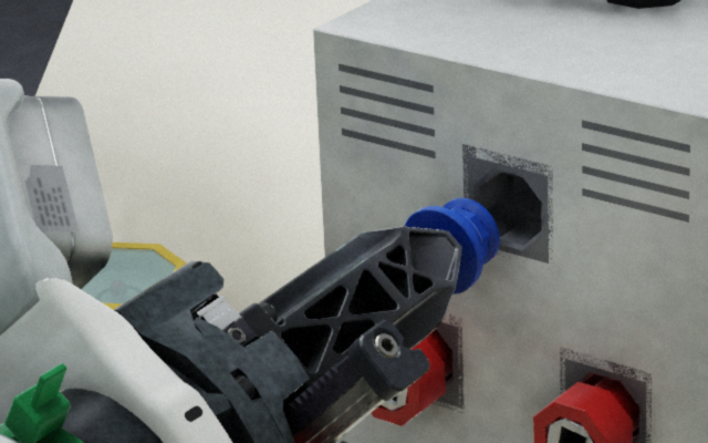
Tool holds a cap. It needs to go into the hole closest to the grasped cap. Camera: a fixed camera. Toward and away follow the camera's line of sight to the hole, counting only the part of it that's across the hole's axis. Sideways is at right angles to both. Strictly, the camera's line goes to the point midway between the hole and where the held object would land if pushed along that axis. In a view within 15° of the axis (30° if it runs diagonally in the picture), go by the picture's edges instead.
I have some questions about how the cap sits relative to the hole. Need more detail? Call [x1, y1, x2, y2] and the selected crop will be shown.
[390, 120, 550, 280]
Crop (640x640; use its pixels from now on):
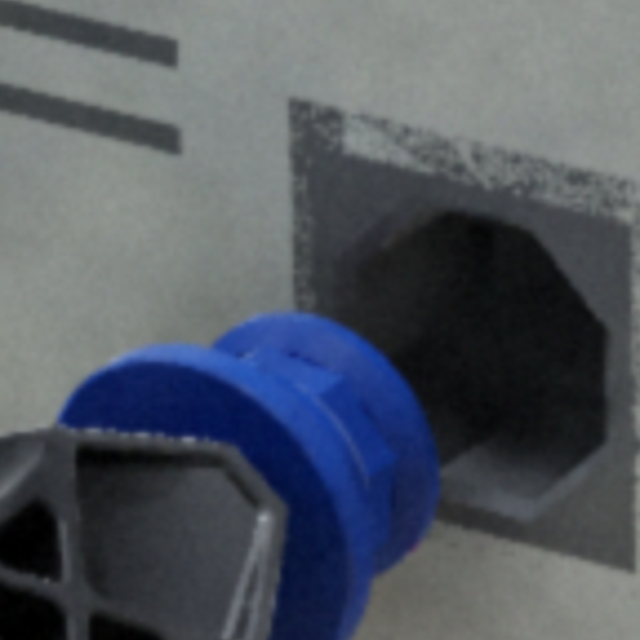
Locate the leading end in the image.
[336, 431]
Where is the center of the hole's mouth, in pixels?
[473, 356]
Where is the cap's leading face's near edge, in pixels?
[422, 377]
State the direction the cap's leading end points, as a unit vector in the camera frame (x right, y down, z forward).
[0.59, -0.39, 0.71]
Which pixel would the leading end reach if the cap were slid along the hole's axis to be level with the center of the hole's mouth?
[404, 388]
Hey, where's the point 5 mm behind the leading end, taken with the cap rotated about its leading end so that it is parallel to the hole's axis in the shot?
[290, 460]
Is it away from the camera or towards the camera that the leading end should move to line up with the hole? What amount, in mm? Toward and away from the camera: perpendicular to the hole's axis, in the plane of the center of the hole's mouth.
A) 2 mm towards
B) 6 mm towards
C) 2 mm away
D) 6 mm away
B
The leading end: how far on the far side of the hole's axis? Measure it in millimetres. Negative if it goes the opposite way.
6
